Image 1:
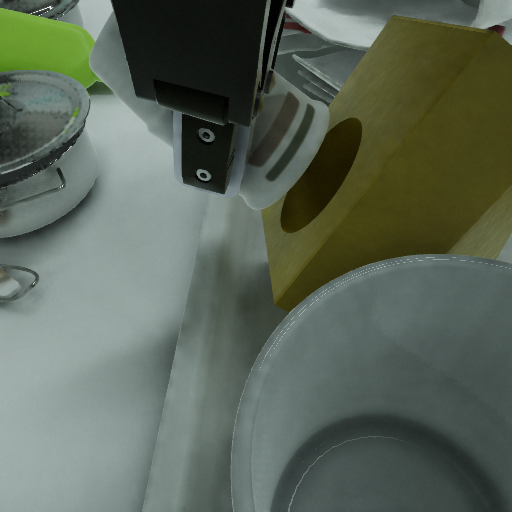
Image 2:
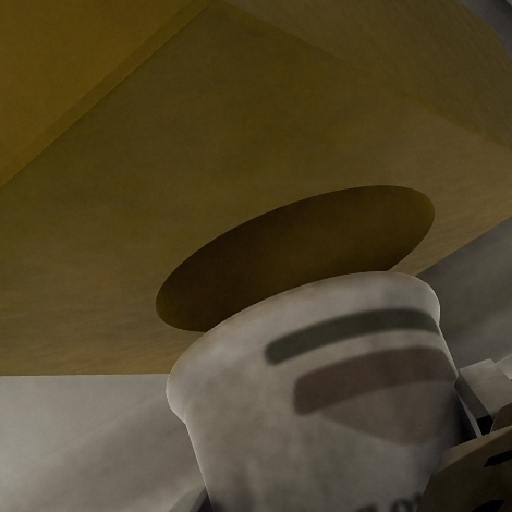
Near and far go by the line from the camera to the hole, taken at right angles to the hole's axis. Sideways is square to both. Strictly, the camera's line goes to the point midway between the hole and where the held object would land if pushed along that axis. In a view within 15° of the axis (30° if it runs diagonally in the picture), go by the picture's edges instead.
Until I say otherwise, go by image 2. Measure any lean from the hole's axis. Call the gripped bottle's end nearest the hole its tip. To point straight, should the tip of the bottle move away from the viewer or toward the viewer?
toward
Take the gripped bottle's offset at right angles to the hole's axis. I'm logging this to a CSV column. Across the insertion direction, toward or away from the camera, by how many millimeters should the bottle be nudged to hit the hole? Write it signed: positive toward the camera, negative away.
4
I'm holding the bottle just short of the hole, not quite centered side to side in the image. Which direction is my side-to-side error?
Leftward.
